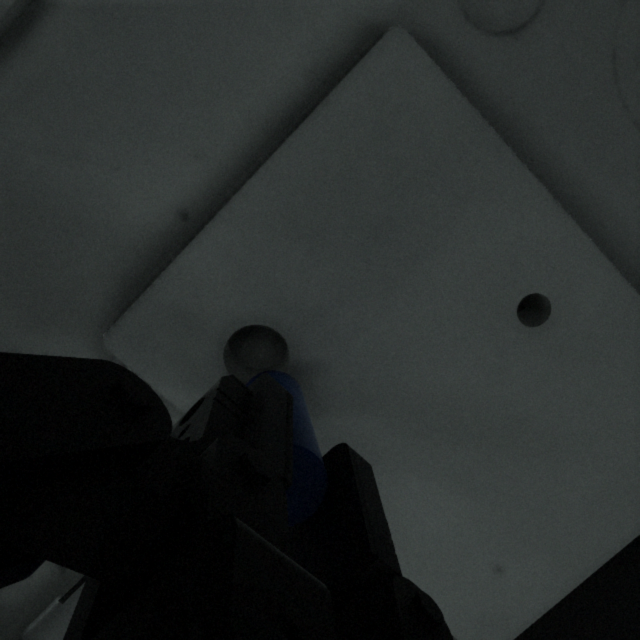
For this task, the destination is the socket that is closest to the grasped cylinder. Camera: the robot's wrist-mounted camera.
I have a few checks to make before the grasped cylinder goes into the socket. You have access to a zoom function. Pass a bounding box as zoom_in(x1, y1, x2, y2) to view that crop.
zoom_in(150, 250, 360, 460)
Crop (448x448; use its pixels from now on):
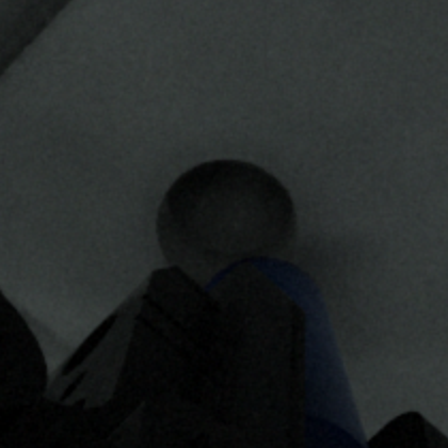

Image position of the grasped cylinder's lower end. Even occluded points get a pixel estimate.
(260,320)

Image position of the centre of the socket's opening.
(227,227)

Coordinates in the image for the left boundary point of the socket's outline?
(156,223)

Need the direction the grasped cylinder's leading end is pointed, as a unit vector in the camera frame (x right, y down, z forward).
[-0.13, -0.19, 0.97]

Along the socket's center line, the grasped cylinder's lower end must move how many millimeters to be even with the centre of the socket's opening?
4.6 mm

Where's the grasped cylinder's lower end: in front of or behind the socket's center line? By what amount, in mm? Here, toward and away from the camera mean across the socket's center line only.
Behind, 9.9 mm

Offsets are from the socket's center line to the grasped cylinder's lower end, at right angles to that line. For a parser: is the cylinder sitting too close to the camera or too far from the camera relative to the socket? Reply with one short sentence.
It is too far from the camera.

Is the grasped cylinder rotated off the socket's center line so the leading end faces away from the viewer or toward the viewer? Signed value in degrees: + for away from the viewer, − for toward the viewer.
5
